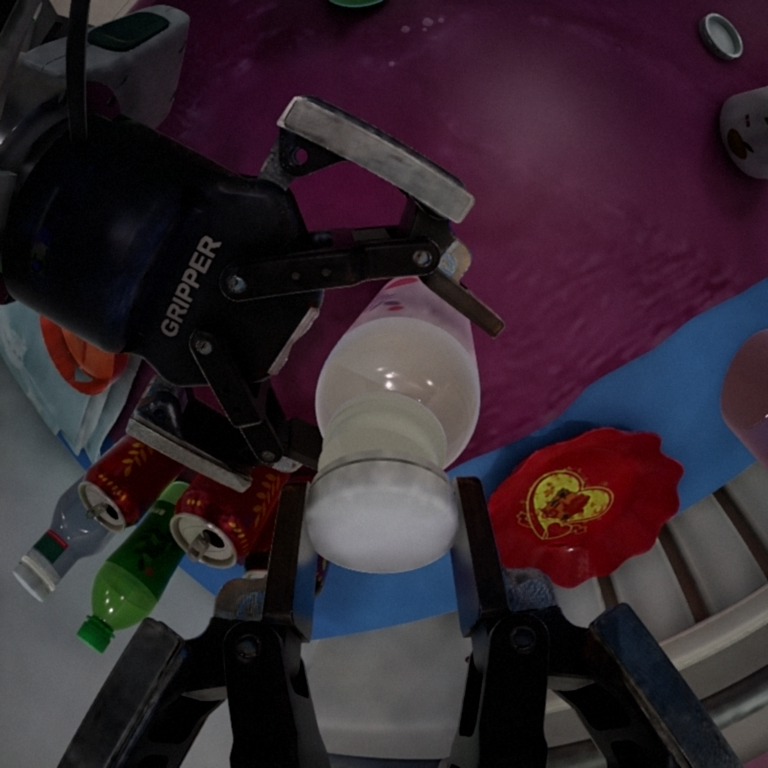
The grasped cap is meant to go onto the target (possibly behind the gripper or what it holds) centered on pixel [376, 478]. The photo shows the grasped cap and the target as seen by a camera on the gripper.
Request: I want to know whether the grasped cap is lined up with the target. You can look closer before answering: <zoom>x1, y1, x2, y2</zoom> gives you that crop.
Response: <zoom>250, 340, 540, 630</zoom>
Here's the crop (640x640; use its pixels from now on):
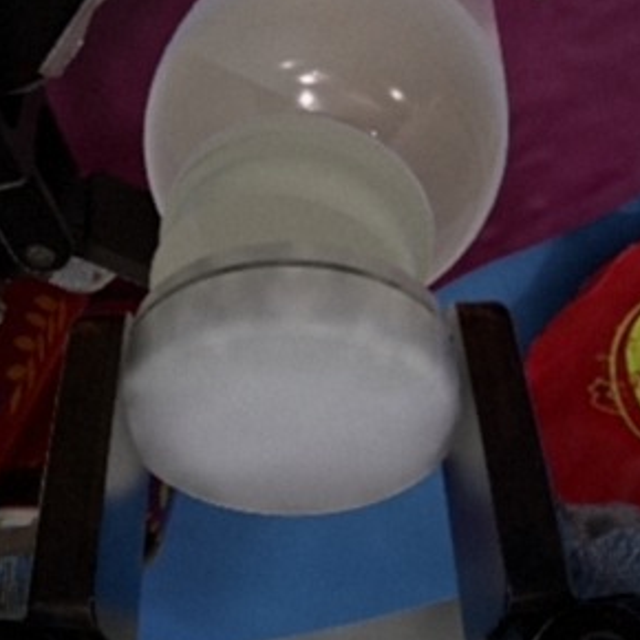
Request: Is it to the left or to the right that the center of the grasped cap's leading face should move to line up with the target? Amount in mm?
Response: left, 3.0 mm
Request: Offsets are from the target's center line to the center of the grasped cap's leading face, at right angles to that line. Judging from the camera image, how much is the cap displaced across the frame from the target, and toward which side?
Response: 3.0 mm toward the right
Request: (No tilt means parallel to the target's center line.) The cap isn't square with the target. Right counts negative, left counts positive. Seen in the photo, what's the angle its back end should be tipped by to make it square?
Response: 9°
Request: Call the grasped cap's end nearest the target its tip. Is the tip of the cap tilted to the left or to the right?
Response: The tip is tilted to the left.
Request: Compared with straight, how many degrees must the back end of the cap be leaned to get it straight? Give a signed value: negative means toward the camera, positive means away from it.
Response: -6°
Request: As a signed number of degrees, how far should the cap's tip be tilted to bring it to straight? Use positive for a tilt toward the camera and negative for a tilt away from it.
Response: -6°
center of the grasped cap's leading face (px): (290, 358)
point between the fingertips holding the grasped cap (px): (290, 343)
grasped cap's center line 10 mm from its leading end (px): (289, 425)
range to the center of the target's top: 11.0 cm
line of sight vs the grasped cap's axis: 50°
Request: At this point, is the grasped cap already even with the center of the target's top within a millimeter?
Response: no
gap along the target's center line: 9.8 mm
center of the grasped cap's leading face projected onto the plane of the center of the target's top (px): (302, 308)
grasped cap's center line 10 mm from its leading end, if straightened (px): (277, 417)
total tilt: 11°
